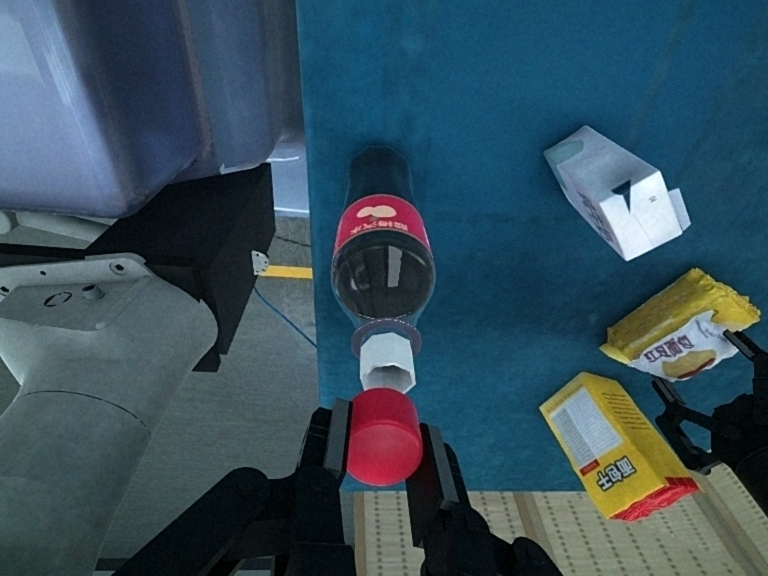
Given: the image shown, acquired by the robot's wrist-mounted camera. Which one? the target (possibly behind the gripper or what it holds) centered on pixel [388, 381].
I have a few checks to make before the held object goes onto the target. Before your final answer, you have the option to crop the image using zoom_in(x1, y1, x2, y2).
zoom_in(290, 330, 480, 520)
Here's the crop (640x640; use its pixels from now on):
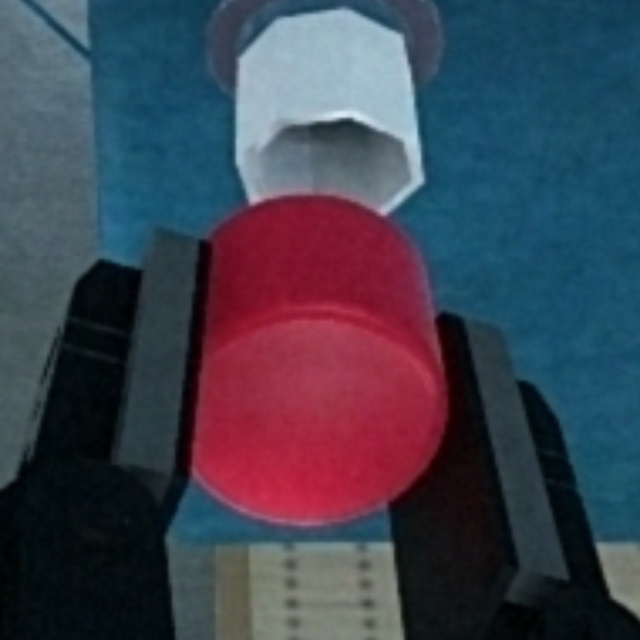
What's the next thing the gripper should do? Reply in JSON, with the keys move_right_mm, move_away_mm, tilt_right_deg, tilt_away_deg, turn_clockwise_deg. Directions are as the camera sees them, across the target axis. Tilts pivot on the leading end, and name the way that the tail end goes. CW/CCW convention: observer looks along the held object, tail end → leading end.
{"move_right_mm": 3.7, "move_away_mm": -4.4, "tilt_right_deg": -1, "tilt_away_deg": 20, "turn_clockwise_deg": 0}
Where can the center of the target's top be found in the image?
(330, 171)
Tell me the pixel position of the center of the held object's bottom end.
(305, 300)
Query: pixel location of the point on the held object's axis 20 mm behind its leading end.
(309, 420)
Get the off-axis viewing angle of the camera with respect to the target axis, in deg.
52.3°
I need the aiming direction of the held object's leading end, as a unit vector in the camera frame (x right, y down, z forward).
[-0.03, -0.31, 0.95]
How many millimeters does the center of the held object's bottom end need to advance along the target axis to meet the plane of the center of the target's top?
16 mm
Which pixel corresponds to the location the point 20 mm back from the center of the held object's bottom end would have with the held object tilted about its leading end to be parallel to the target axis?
(309, 463)
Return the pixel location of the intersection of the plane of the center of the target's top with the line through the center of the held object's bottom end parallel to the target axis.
(302, 194)
